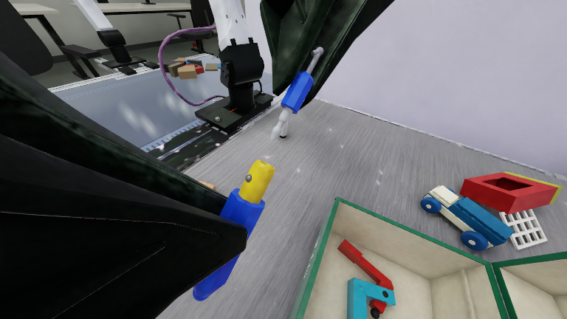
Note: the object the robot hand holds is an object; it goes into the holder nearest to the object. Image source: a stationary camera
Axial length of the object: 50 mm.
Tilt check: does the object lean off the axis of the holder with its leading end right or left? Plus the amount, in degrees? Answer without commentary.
left, 1 degree
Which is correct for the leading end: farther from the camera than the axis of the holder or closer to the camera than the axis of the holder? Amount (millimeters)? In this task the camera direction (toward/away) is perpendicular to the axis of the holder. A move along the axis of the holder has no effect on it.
Can't tell exactly from this view: probably between 7.0 mm closer and 13.0 mm farther. A closer look or another angle would help.
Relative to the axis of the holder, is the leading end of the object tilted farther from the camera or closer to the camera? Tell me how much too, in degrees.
0 degrees
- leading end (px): (271, 140)
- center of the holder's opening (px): (266, 164)
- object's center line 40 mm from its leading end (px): (311, 66)
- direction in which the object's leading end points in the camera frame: [-0.47, 0.88, 0.02]
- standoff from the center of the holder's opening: 11.4 mm
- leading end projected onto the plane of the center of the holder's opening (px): (261, 161)
